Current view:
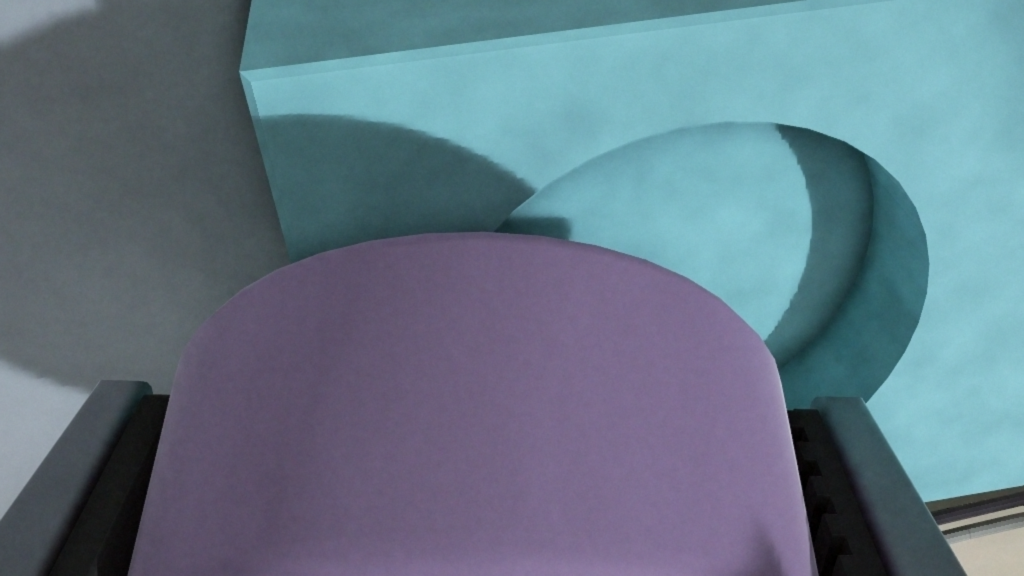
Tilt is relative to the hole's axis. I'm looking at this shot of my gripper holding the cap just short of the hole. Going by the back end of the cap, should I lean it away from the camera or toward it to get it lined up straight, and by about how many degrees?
Toward the camera, 14°
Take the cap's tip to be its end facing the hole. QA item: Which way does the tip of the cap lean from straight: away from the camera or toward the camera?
The tip leans 14° toward the camera.
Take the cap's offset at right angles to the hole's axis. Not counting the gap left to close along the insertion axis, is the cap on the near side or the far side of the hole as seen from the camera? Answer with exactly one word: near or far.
near
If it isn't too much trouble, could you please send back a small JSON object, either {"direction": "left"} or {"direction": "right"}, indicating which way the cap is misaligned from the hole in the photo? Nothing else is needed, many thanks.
{"direction": "left"}
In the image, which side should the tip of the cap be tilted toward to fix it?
Left
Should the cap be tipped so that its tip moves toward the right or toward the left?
Its tip should move toward the left.
